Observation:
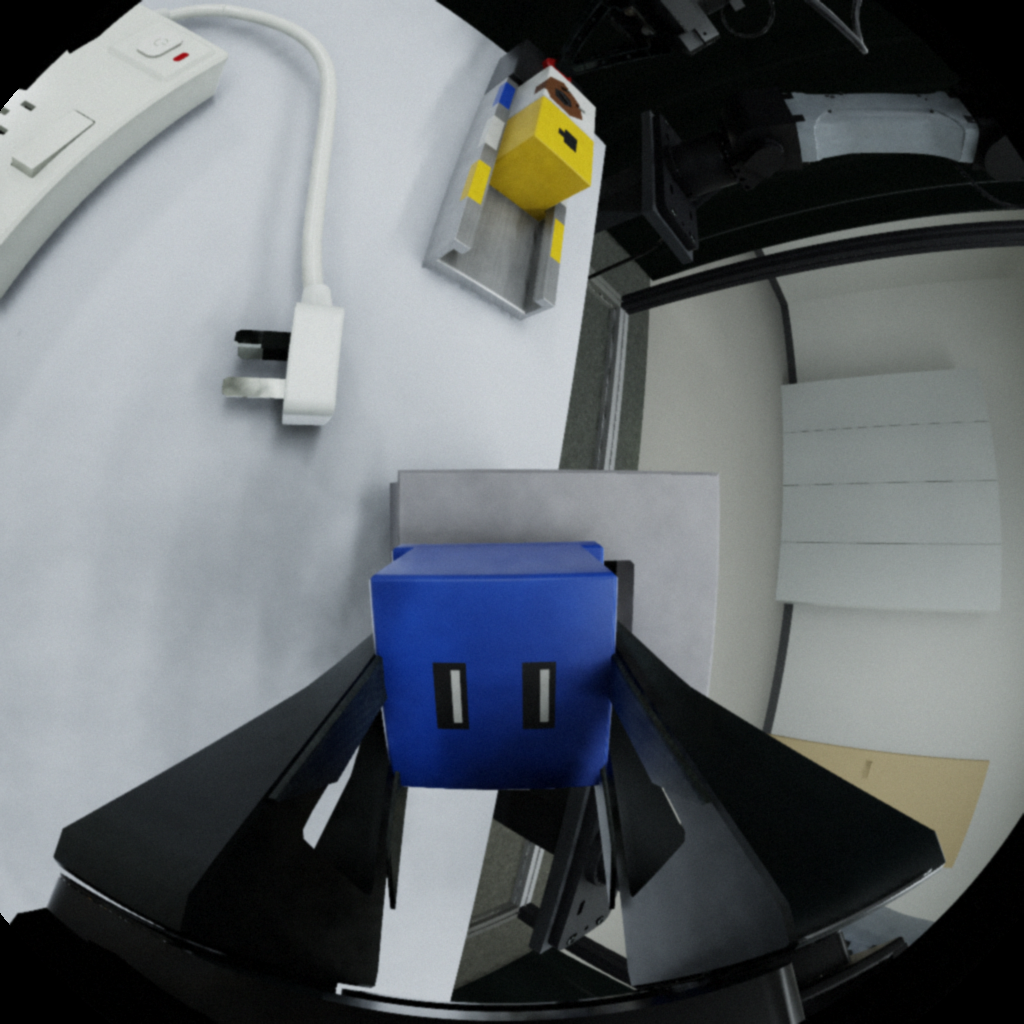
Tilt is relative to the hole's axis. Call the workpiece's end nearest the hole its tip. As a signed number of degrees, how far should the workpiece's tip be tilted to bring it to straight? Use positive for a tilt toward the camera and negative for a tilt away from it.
-3°
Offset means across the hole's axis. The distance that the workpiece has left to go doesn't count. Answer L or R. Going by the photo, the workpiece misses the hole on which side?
L
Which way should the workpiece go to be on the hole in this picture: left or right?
right
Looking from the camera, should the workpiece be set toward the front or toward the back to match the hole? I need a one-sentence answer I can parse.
It should be set toward the back.
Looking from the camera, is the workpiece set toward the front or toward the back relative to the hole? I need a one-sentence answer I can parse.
It is set toward the front.
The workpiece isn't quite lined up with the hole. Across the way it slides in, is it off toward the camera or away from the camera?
toward
